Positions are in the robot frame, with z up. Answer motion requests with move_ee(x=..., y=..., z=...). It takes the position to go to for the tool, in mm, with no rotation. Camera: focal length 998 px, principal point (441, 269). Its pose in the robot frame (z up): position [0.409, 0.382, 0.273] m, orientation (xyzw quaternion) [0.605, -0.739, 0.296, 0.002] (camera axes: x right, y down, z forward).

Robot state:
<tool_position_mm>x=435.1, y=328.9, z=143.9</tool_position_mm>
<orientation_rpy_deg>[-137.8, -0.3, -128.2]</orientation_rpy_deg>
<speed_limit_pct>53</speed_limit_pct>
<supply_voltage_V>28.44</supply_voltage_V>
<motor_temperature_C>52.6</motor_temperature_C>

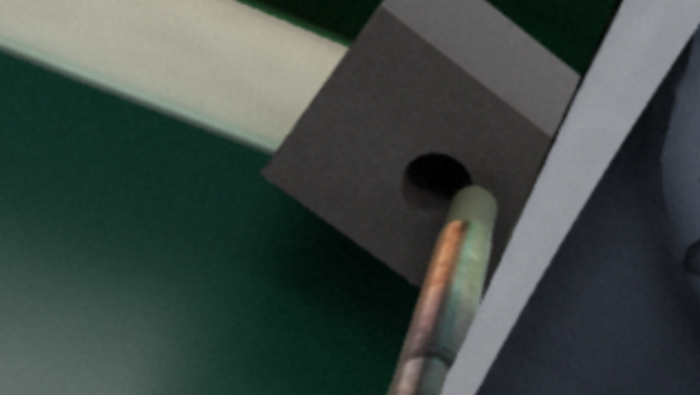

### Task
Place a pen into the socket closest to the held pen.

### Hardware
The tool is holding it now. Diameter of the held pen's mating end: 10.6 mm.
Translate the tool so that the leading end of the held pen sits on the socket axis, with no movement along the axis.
move_ee(x=439.4, y=336.2, z=141.6)
